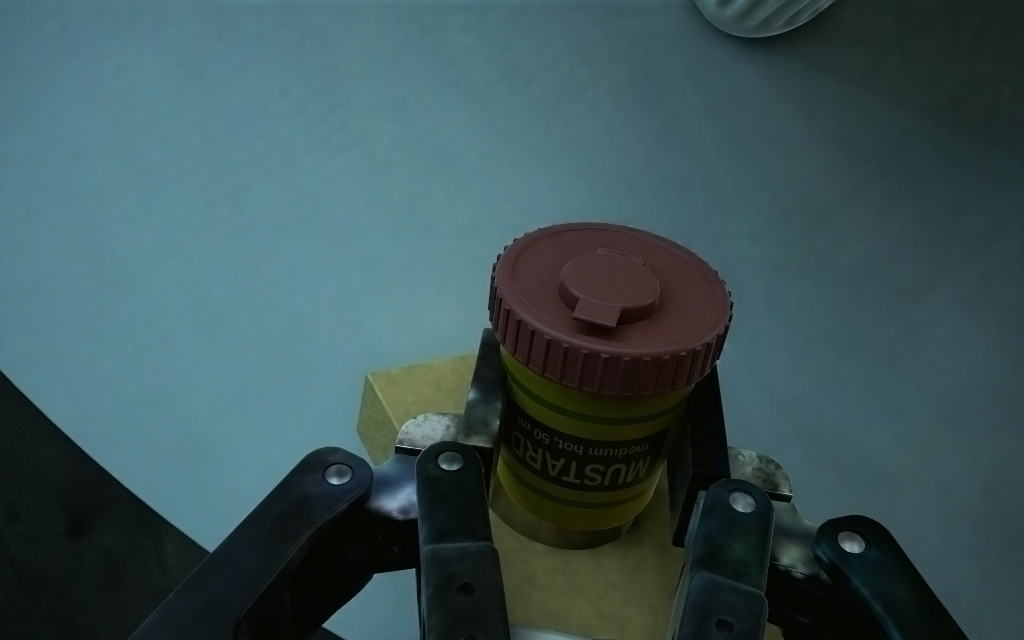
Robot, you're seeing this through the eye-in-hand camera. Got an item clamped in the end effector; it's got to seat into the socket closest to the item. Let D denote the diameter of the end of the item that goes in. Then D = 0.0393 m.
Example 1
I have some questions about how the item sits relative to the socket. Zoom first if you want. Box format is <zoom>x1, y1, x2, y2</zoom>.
<zoom>350, 120, 860, 630</zoom>
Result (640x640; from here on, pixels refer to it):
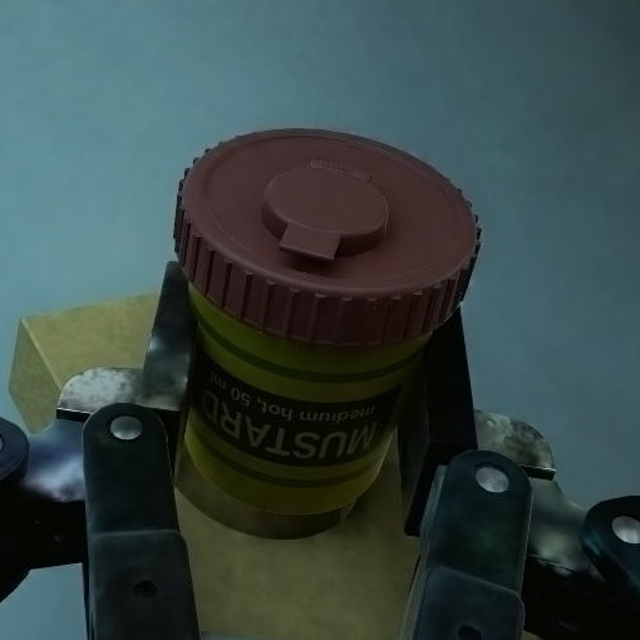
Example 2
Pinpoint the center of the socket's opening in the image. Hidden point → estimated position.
(260, 451)
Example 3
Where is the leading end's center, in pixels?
(282, 439)
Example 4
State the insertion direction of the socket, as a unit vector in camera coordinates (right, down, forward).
[-0.23, 0.76, 0.61]
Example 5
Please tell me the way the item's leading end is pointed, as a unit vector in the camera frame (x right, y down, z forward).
[-0.10, 0.80, 0.59]
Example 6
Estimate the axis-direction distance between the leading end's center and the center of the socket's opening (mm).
6.9 mm
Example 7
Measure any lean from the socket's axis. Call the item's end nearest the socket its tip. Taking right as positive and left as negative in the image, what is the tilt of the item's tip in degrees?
8°
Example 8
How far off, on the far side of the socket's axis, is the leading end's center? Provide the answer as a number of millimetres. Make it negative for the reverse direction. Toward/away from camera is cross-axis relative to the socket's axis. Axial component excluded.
-1.6
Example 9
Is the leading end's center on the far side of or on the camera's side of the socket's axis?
Camera's side
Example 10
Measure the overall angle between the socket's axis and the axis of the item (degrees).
8°
